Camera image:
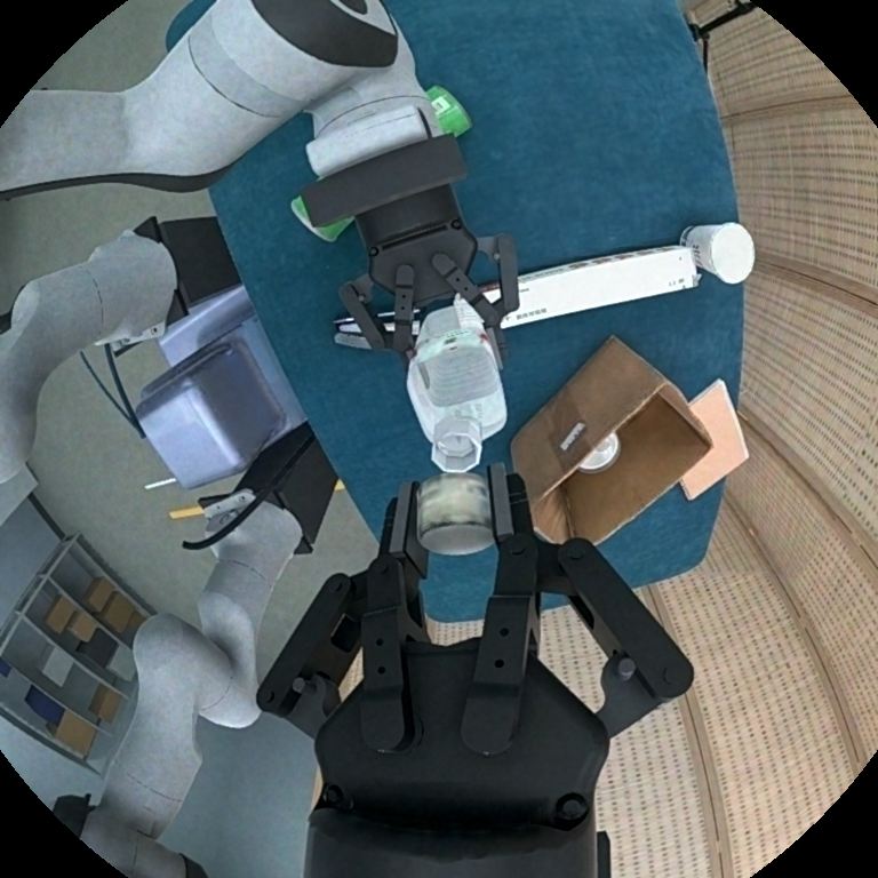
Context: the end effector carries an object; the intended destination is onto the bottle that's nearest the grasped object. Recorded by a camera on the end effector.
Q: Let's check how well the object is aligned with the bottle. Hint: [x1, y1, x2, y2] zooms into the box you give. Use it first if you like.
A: [360, 380, 560, 580]
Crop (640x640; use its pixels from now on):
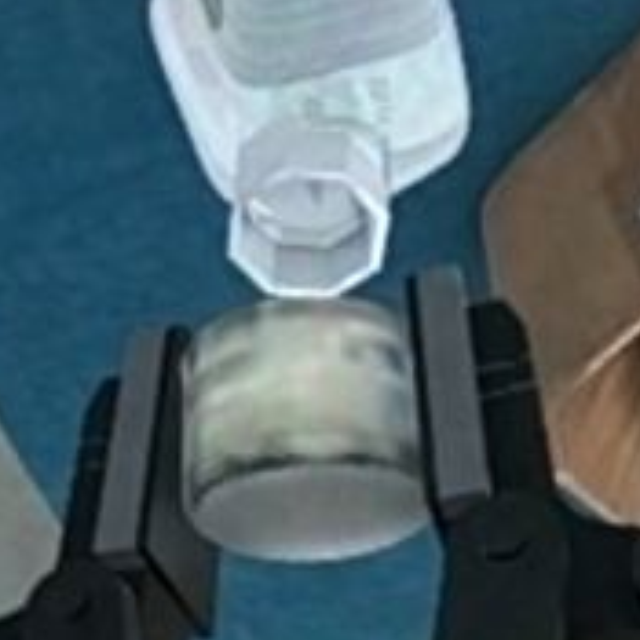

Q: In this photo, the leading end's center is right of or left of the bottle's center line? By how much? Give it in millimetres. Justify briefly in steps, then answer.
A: Leading end at x=306, y=366, bottle at x=307, y=235
Gap along the axis ≈ 38.9 mm
Pushed straight on, it lands at x=305, y=203
Its miss has a component of 1.6 px left
Scale that way ≈ 6.33 px/mm
Offset = 1.6 / 6.33 = 0.3 mm
Final answer: Left, 0.3 mm

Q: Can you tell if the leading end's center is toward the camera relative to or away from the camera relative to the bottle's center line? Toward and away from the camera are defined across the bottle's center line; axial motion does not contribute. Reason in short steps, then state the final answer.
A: Leading end at x=306, y=366, bottle at x=307, y=235
Gap along the axis ≈ 38.9 mm
Pushed straight on, it lands at x=305, y=203
Its miss has a component of 32.9 px toward the camera
Scale that way ≈ 5.25 px/mm
Offset = 32.9 / 5.25 = 6.3 mm
Final answer: Toward

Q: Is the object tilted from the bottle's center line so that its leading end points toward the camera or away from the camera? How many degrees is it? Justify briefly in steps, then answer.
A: If it were straight, the object would be seen about 41° from end-on
It's seen about 58° from end-on
Its rear end leans 58 - 41 = 17° away from the camera, so its leading end points toward the camera
Final answer: Toward, 17°

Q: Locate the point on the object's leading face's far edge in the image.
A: x=304, y=427

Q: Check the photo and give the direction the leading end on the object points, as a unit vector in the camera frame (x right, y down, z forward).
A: [-0.02, -0.76, 0.65]

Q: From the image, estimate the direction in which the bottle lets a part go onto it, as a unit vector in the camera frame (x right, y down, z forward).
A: [0.04, -0.54, 0.84]
